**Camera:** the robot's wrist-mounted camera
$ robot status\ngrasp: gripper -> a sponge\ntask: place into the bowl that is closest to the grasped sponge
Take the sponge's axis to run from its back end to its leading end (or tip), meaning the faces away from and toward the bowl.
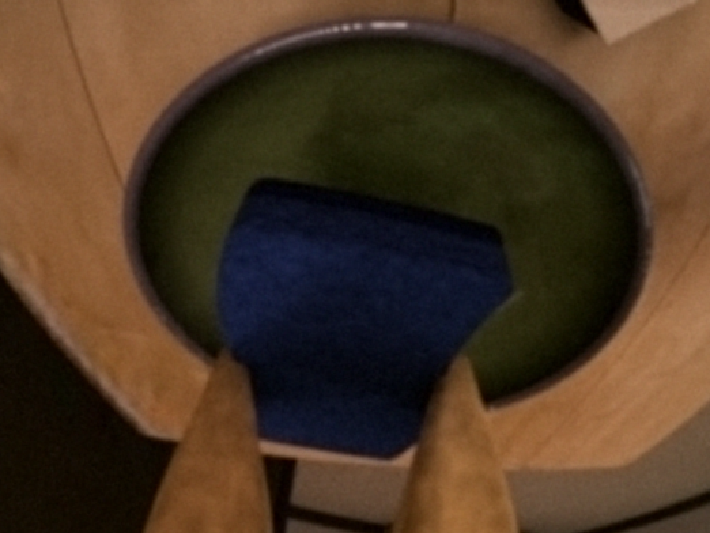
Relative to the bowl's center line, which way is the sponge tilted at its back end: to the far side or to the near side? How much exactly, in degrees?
0.7° to the near side
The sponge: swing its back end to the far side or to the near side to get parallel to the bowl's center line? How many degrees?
0.7° to the far side
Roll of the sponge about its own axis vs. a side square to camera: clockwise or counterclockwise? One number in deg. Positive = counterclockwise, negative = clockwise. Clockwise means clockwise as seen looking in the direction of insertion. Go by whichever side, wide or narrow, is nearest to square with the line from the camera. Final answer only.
-1.8
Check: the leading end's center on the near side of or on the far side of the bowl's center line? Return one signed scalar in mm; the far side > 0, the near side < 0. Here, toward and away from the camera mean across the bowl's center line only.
-8.3
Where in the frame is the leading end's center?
[345, 333]
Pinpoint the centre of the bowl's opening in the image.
[384, 308]
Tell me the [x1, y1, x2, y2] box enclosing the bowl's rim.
[130, 35, 645, 421]
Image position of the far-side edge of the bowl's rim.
[368, 419]
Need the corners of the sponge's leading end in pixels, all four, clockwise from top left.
[228, 173], [508, 215], [409, 418], [255, 397]
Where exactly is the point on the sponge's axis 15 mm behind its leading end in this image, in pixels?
[341, 370]
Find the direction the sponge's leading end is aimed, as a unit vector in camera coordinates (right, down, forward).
[0.11, -0.78, 0.61]
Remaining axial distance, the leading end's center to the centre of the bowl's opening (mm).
19.4 mm
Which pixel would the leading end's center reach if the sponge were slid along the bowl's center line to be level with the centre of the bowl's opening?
[351, 290]
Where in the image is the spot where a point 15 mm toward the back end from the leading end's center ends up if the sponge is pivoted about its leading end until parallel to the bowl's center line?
[341, 370]
